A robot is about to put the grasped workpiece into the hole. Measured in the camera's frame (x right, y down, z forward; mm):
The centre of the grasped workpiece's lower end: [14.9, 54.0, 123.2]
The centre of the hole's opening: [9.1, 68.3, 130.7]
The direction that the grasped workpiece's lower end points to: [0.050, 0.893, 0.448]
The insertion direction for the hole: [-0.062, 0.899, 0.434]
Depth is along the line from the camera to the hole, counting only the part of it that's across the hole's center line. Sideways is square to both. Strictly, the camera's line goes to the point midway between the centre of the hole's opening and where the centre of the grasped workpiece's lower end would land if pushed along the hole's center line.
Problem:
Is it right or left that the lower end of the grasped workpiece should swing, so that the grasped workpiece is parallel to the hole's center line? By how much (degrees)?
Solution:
Left, 6 degrees
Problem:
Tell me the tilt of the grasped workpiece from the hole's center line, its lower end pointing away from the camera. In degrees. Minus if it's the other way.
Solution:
2
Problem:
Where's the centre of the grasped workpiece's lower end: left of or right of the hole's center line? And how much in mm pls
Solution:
Right, 5 mm
